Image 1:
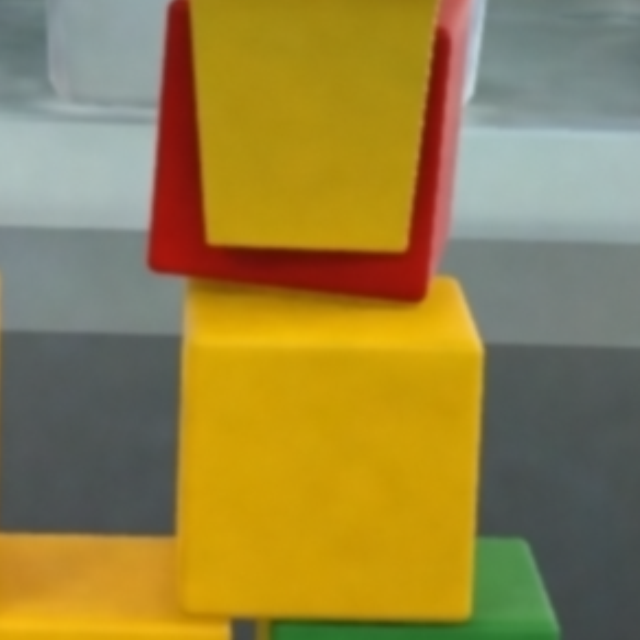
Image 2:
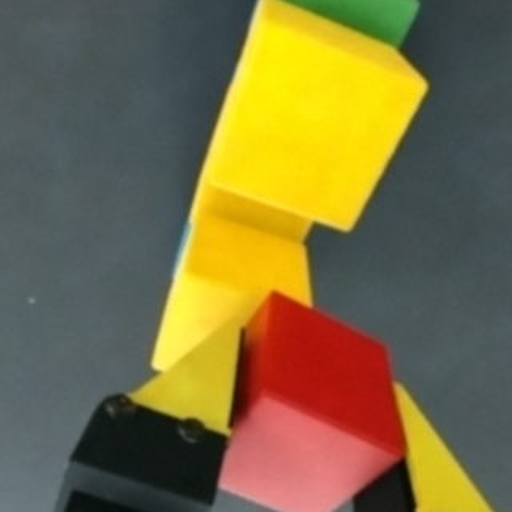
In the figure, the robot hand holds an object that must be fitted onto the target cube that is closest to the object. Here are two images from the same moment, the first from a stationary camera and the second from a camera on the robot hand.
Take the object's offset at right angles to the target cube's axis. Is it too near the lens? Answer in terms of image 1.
No

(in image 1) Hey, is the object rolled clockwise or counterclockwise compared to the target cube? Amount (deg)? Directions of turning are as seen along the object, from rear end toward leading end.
clockwise, 10°

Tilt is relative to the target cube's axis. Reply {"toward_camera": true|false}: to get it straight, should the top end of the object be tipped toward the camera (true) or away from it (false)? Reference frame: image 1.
{"toward_camera": false}
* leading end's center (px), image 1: x=302, y=254
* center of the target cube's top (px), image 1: x=329, y=304
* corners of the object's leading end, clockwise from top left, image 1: x=189, y=206, x=449, y=236, x=425, y=307, x=144, y=274
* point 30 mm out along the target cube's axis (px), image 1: x=340, y=22
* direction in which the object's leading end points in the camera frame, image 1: [-0.09, 0.98, 0.20]
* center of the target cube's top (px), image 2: x=228, y=341
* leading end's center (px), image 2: x=295, y=358
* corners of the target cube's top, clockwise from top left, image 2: x=182, y=271, x=315, y=311, x=266, y=400, x=150, y=369
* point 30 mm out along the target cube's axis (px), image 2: x=219, y=445
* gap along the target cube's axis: 1.7 mm
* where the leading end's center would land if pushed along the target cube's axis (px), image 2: x=294, y=353
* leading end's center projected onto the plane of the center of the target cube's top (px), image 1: x=301, y=269
